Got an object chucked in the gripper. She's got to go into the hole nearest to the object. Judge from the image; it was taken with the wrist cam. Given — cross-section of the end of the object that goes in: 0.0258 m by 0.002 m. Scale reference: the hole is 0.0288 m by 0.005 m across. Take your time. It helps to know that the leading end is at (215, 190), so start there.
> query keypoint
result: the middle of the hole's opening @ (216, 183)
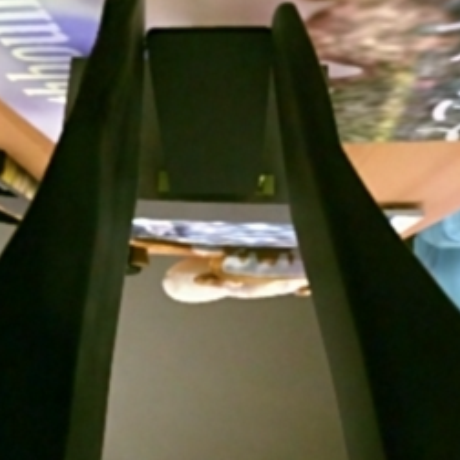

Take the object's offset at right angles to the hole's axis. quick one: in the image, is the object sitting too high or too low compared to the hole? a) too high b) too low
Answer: b
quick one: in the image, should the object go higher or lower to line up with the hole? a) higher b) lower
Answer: a
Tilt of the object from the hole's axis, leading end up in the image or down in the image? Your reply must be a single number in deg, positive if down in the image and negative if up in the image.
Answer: 17
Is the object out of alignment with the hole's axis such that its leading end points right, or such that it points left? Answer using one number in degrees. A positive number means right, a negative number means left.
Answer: 2
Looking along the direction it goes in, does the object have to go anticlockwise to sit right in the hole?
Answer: No
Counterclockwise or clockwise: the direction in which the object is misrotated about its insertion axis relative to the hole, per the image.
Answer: counterclockwise
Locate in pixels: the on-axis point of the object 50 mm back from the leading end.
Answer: (210, 83)
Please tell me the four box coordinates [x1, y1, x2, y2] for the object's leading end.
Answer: [171, 187, 259, 194]
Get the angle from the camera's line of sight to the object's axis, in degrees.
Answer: 28°
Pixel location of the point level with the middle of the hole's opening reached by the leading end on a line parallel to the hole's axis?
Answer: (214, 195)
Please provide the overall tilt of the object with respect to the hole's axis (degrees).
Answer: 17°
